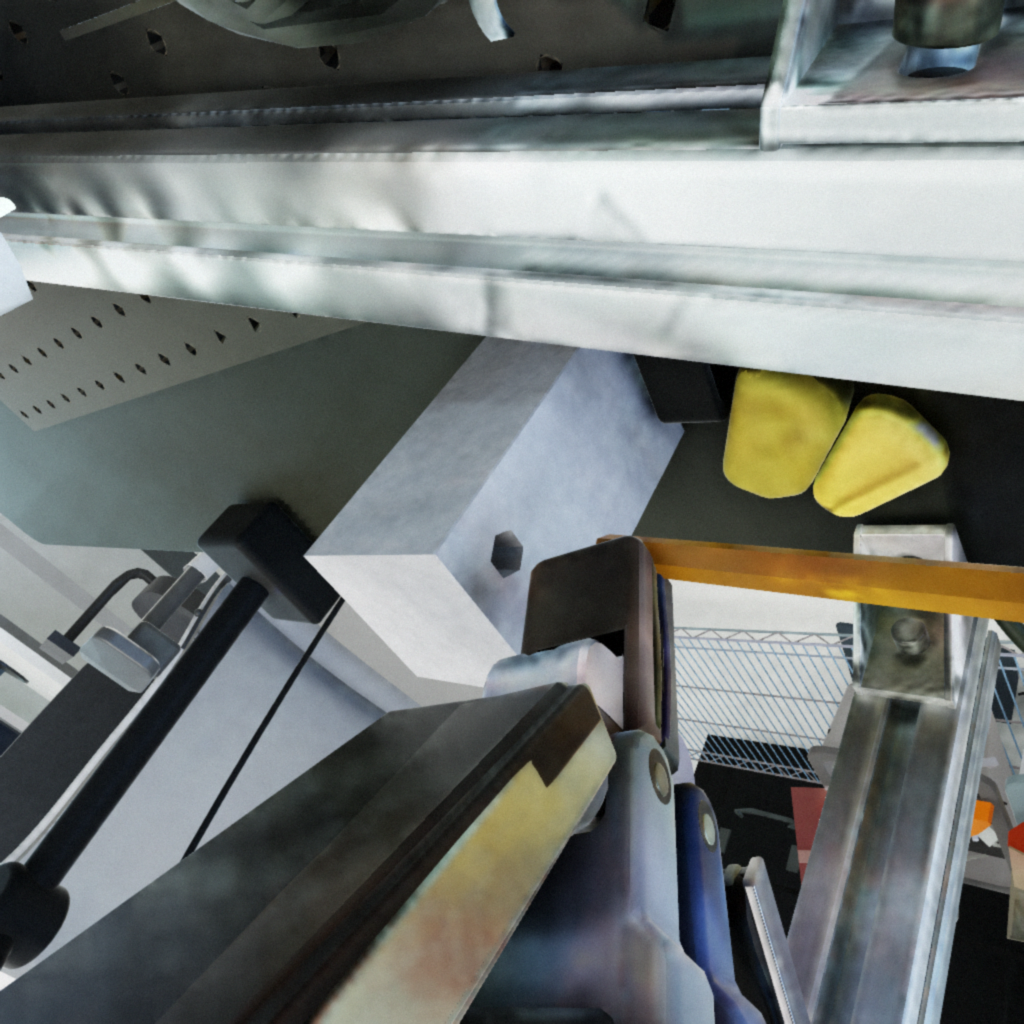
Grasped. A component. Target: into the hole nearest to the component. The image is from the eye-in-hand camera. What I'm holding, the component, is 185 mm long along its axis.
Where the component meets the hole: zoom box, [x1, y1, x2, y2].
[450, 390, 820, 760]
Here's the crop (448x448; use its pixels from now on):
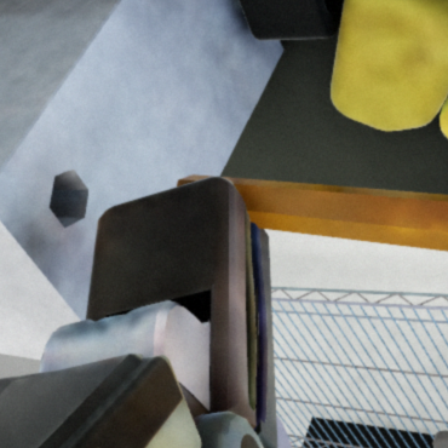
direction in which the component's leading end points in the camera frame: [-0.70, -0.04, 0.71]
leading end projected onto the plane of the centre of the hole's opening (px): [51, 197]
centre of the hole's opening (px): [69, 198]
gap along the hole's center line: 0.0290 m
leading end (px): [184, 196]
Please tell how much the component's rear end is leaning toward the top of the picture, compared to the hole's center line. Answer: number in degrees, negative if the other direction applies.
-5
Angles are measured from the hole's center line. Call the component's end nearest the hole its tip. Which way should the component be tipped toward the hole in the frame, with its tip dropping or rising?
dropping
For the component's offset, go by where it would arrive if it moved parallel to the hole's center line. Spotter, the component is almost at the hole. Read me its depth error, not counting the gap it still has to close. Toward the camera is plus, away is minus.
+4.7 mm
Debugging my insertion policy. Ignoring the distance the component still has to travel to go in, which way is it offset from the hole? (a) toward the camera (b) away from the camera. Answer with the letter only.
a
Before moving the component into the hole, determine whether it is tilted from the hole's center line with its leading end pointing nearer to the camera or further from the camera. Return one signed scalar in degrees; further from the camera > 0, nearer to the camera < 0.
+3
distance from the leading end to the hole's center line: 0.0047 m
